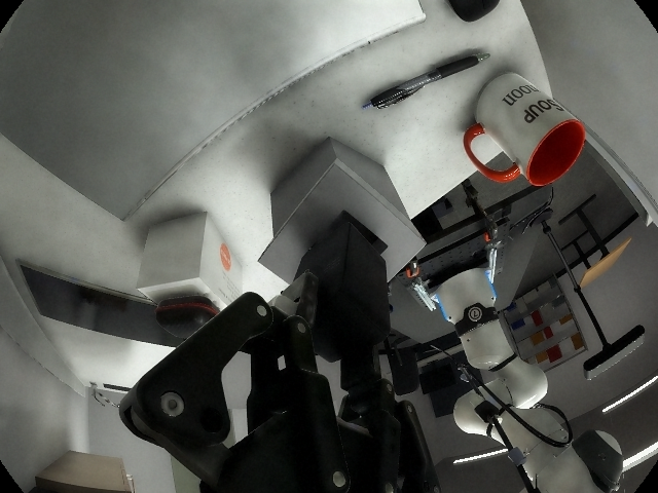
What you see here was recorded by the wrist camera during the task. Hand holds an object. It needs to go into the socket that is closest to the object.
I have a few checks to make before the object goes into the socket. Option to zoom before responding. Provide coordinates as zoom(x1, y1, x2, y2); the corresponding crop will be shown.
zoom(200, 150, 410, 360)
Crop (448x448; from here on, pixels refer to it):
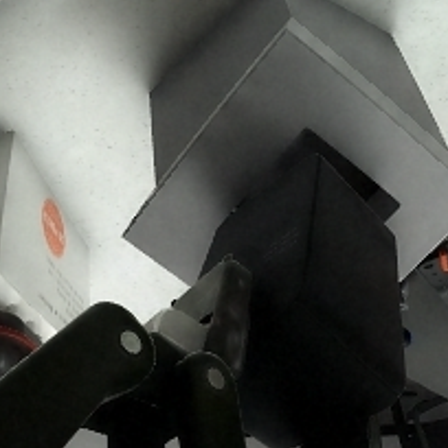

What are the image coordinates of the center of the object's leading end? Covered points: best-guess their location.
x=305, y=224

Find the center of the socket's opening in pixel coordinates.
x=306, y=219

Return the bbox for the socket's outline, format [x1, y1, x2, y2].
[213, 125, 402, 300]

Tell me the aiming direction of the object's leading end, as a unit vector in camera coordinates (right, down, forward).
[0.12, -0.52, 0.84]

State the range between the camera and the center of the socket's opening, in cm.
20.3 cm

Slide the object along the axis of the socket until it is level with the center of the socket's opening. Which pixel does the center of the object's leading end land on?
x=306, y=219

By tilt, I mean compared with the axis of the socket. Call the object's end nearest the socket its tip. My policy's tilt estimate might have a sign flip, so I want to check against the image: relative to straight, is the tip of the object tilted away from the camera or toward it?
The tip is tilted toward the camera.

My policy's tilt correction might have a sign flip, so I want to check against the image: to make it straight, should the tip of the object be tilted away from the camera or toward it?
The tip should be tilted away from the camera.

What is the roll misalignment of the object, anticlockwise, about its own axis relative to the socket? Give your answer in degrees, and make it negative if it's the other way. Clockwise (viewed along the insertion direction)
-9

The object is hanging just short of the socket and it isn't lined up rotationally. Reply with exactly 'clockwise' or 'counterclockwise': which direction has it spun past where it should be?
clockwise

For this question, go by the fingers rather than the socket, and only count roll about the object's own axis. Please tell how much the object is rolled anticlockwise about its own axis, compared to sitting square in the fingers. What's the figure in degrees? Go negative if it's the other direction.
-1

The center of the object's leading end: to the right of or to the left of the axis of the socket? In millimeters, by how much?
0.3 mm left

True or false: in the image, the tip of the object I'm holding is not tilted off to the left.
True

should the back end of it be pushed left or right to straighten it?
right

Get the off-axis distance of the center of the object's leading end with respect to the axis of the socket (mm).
0.4
